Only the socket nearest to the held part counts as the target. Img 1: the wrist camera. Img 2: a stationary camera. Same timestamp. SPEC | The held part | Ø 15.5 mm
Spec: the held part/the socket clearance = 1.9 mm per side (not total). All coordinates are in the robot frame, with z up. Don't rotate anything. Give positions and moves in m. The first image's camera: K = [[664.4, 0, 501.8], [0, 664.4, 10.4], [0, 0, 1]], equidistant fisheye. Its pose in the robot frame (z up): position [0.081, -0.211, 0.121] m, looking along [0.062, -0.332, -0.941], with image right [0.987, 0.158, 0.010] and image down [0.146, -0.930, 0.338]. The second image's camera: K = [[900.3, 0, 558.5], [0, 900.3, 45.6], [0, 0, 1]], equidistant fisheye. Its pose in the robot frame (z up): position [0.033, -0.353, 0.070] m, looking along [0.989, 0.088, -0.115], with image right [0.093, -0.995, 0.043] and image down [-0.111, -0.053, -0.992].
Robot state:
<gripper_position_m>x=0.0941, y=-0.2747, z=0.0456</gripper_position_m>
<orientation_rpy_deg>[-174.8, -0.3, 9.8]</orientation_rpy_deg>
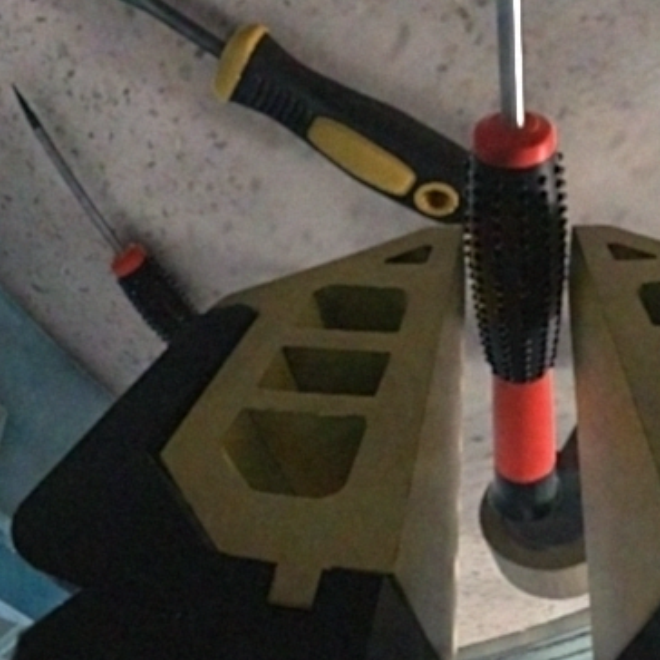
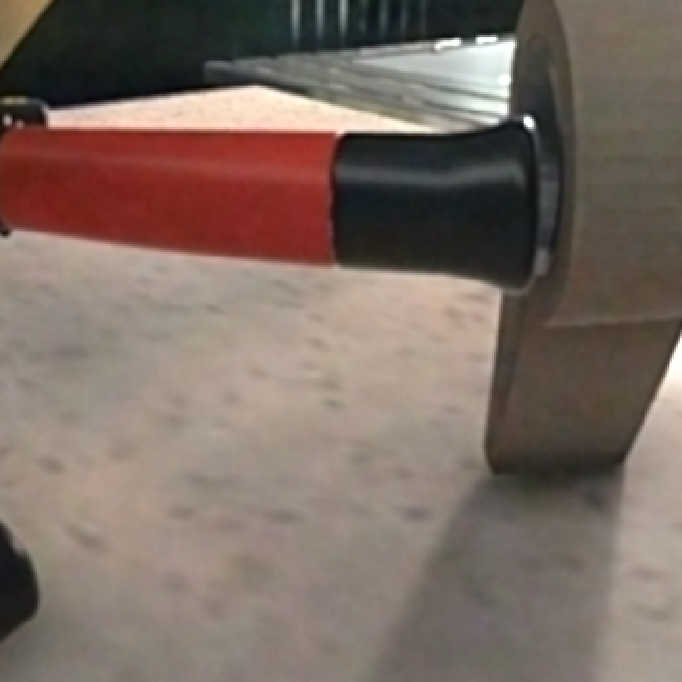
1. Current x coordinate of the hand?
0.0941 m

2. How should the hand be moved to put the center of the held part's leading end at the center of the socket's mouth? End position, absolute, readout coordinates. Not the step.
x=0.0996, y=-0.2737, z=0.0489
